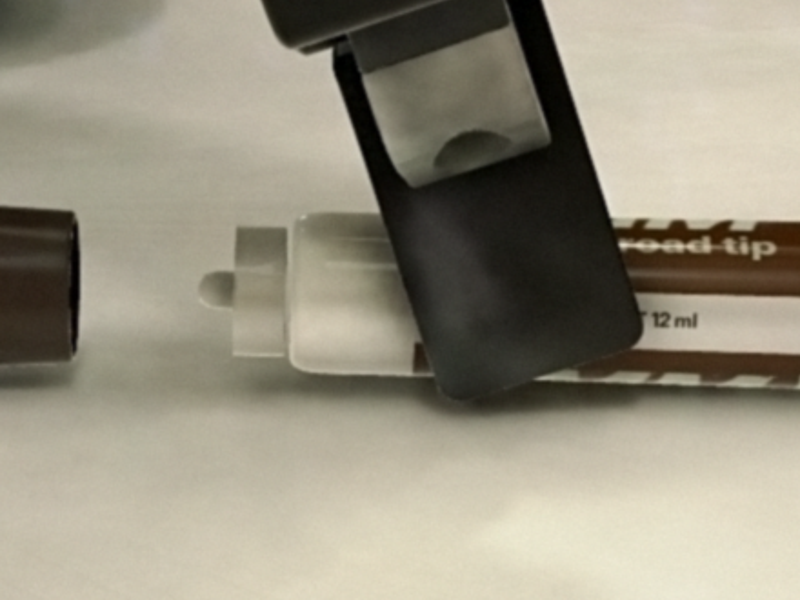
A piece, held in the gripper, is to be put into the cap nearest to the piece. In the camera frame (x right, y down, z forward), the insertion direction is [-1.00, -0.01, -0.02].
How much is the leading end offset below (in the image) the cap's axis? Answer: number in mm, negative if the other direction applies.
0.0
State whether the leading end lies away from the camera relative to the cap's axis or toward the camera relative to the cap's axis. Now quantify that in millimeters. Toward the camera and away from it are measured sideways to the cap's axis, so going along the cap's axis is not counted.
Can't tell exactly from this view: probably between 9.0 mm toward and 3.0 mm away. A closer look or another angle would help.
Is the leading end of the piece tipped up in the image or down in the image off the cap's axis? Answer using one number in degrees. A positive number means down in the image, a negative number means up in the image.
-1
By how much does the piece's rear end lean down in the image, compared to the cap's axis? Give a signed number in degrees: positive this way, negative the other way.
+1
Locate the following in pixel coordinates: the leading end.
[197, 289]
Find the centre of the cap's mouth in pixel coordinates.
[74, 287]
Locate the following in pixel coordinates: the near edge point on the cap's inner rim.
[69, 287]
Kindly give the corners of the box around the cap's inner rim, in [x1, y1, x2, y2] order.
[69, 217, 79, 356]
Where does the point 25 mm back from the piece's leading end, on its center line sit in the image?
[437, 295]
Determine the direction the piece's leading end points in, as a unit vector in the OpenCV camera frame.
[-1.00, -0.02, -0.03]
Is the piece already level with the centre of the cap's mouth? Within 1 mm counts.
no
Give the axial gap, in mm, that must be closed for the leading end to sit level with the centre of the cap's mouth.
12.7 mm
